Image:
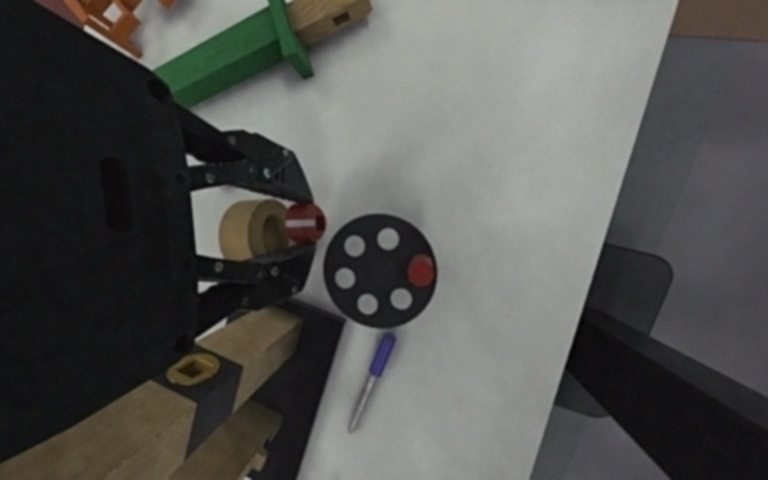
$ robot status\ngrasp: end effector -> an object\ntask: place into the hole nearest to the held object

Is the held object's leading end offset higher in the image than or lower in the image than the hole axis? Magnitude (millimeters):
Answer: higher, 10.7 mm

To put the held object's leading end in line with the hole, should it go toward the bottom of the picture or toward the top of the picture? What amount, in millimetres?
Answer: down, 10.7 mm

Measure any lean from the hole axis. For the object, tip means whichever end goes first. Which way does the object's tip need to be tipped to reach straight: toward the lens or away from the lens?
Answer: Toward the lens, by 8°.

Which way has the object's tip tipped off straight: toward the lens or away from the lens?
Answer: Away from the lens, by 8°.

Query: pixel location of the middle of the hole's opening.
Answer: (276, 236)

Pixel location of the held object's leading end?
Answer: (297, 223)

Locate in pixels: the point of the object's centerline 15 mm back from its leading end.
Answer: (312, 222)

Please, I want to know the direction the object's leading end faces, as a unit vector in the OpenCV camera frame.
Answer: [-0.95, 0.01, 0.30]

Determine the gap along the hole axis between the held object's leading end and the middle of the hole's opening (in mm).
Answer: 20.8 mm

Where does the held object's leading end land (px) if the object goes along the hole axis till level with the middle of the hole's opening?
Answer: (275, 224)

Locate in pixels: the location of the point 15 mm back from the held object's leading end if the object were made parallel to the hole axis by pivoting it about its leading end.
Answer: (314, 222)

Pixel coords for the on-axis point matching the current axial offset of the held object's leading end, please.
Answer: (298, 236)
